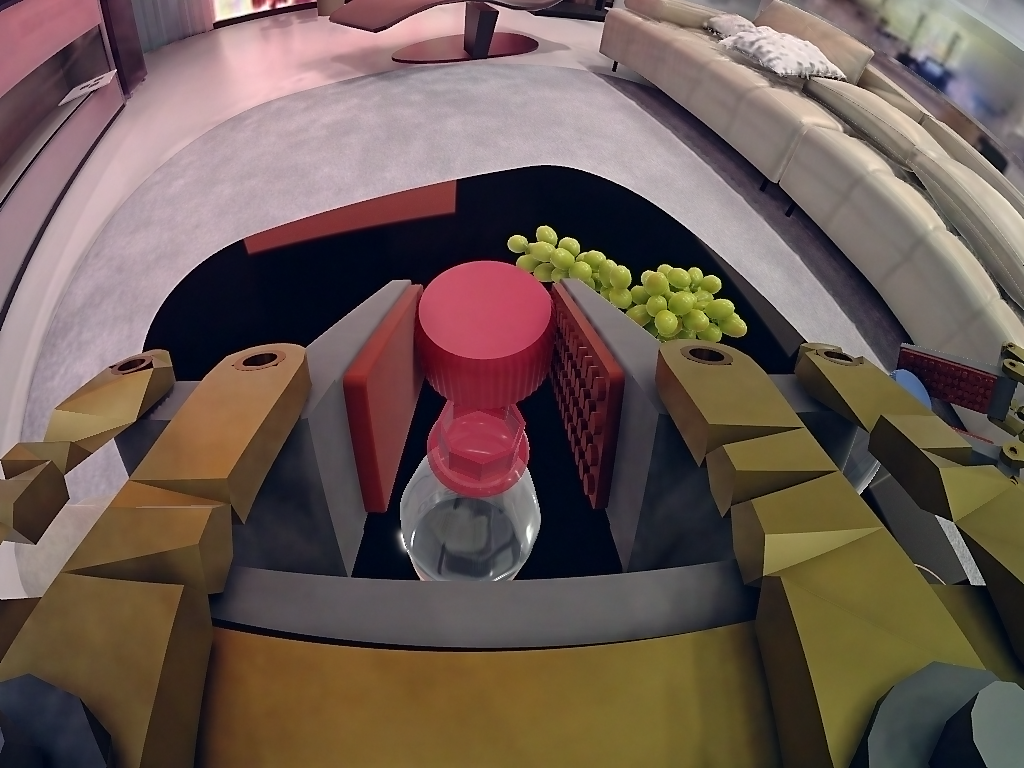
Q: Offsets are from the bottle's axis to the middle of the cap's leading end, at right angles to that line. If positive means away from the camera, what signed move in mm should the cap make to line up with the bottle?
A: -2.6 mm
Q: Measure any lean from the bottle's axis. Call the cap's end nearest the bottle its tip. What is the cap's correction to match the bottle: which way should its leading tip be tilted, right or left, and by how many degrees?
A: Left, 5 degrees
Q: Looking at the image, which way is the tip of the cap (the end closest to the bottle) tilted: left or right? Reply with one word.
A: right
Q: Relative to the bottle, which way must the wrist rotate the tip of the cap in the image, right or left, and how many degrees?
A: Left, 5 degrees
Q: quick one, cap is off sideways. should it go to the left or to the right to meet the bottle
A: to the right
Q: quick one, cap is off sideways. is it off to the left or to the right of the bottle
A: to the left
